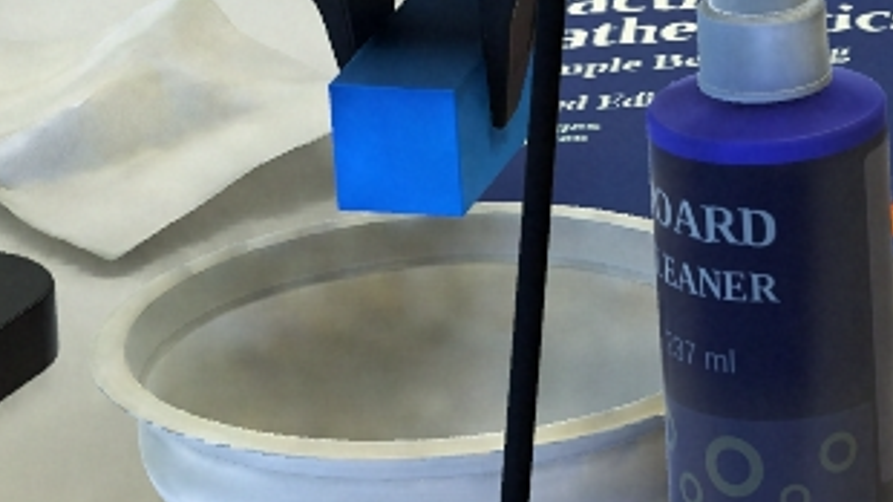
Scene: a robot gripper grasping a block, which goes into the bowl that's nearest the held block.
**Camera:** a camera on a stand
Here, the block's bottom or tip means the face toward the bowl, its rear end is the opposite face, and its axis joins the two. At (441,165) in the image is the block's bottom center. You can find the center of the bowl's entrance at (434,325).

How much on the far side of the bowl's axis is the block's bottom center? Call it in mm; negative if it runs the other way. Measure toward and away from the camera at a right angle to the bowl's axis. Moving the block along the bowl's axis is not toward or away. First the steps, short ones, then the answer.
Bottom at (441,165), bowl at (434,325)
Gap along the axis ≈ 31.1 mm
Pushed straight in, it lands at (450,295)
Its miss has a component of 29.5 px away from the camera
Scale that way ≈ 1.61 px/mm
Offset = 29.5 / 1.61 = 18.3 mm
Answer: 18.3
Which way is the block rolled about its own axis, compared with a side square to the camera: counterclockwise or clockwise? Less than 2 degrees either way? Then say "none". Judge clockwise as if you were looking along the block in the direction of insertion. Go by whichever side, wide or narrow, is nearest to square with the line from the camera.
Clockwise
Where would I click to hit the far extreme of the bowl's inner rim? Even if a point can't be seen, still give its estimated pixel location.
(427,216)
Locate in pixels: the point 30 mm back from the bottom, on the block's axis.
(432,39)
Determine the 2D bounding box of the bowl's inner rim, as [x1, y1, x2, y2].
[123, 216, 742, 444]
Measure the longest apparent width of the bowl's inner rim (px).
620 px
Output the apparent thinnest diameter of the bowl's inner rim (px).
223 px
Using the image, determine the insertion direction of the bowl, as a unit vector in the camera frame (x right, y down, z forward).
[0.08, 0.93, 0.37]
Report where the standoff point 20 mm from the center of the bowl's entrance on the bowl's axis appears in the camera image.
(428,242)
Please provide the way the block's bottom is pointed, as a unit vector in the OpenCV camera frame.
[0.08, 0.92, 0.38]
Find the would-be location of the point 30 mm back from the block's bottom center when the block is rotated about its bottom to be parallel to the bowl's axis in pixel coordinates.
(433,39)
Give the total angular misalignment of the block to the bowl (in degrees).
1 degree
